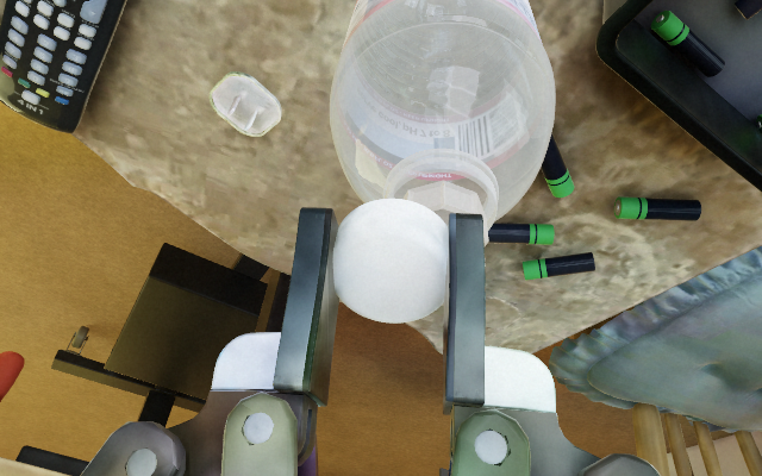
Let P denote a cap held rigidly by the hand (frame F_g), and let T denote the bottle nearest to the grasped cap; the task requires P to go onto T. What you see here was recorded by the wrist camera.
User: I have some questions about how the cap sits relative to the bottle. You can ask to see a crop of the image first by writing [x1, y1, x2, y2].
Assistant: [200, 90, 520, 410]
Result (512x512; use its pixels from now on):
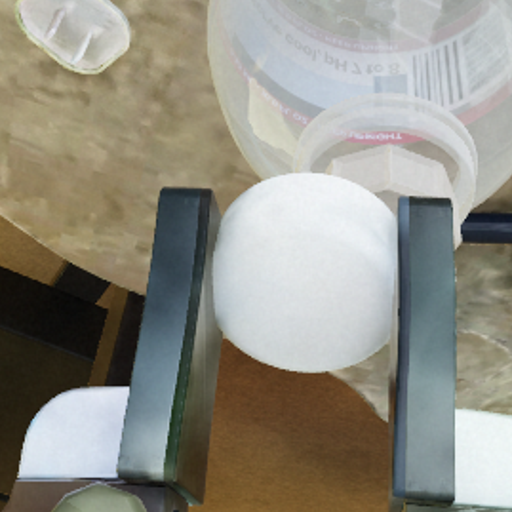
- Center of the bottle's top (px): x=383, y=237
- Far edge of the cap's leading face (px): x=309, y=328
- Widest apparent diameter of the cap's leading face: 192 px
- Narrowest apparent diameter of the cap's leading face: 156 px
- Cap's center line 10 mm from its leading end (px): x=304, y=299
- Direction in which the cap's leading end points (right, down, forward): [0.09, -0.56, 0.82]
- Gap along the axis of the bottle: 3.1 mm
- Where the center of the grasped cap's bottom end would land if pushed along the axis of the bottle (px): x=311, y=239
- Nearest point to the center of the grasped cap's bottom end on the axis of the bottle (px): x=383, y=253
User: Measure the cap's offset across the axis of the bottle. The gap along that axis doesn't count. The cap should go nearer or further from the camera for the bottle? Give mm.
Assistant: Nearer, 0.8 mm.
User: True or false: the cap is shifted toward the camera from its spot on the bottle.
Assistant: False
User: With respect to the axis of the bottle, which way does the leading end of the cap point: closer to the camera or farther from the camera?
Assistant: Farther
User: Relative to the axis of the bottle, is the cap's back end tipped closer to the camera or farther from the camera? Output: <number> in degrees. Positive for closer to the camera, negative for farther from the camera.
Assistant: 11
